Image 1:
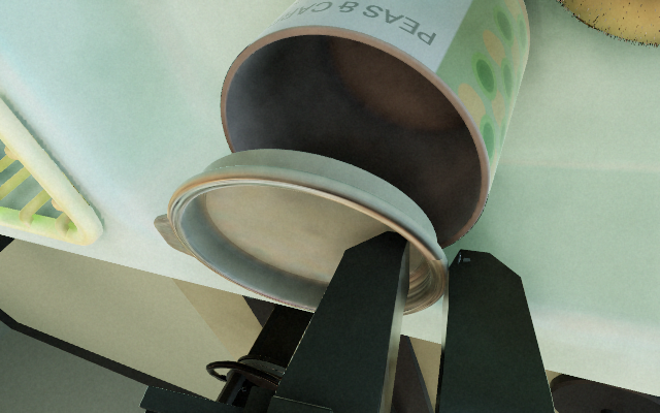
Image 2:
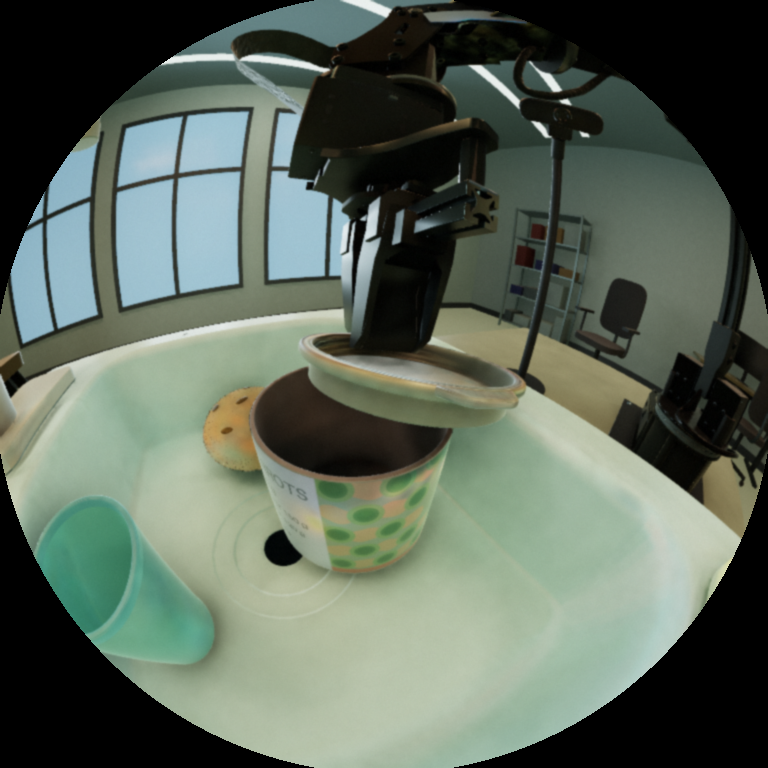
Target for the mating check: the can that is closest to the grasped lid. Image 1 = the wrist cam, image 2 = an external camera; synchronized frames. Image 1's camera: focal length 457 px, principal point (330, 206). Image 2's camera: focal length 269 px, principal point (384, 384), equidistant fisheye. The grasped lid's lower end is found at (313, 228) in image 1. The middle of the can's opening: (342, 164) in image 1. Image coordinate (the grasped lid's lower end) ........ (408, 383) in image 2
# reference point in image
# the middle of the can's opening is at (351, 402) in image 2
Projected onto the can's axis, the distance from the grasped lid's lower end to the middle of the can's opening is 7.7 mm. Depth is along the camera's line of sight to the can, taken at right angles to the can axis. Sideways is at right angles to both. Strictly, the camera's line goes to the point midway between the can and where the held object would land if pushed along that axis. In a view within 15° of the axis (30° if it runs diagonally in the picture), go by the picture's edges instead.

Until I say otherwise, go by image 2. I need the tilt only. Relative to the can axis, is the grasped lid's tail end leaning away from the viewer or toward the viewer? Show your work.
Leading end at (408, 383)
10 mm back along its center line: (415, 350)
If it were straight, that would be at (413, 352)
The difference has a component of 2.8 px away from the viewer
At about 1.33 px/mm, that's 2.8 / 1.33 = 2.1 mm
Its tail end leans asin(2.1 / 10) = 12° that way, so its leading end points toward the viewer
So: Away
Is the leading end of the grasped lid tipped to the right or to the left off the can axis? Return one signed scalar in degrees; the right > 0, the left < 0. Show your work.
Leading end at (408, 383)
10 mm back along its center line: (415, 350)
If it were straight, that would be at (413, 352)
The difference has a component of 3.1 px to the right
At about 3.51 px/mm, that's 3.1 / 3.51 = 0.9 mm
Its tail end leans asin(0.9 / 10) = 5° that way, so its leading end points to the left
So: -5
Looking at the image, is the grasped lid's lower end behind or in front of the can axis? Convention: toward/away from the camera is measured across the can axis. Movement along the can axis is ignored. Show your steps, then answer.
Image 2: leading end at (408, 383), can at (351, 402)
Image 1: leading end at (313, 228), can at (342, 164)
Let g be the gap along the axis, d the offset away from image 2's camera, and s the offset to the right in image 2
s ≈ 16.7 mm
In image 2 it looks 5.8 mm out along the axis: 0.84 g + 0.54 d - 0.07 s = 5.8
In image 1 it looks 2.1 mm across the axis (right is positive): 1.0 d + 0.07 s = 2.1
Solving: g = 7.7 mm, d = 0.9 mm
So: Behind
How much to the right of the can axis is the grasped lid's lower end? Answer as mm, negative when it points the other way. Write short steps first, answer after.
Leading end at (408, 383), can at (351, 402)
Gap along the axis ≈ 7.7 mm
Pushed straight in, it lands at (406, 405)
Its miss has a component of 54.6 px to the right
Scale that way ≈ 3.26 px/mm
Offset = 54.6 / 3.26 = 16.7 mm
So: 16.7
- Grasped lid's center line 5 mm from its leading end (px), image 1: (308, 246)
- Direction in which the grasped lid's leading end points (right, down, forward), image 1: [0.23, -0.82, 0.52]
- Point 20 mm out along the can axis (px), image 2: (352, 340)
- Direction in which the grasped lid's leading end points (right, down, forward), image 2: [-0.16, 0.95, 0.28]
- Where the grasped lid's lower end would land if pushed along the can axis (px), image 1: (326, 206)
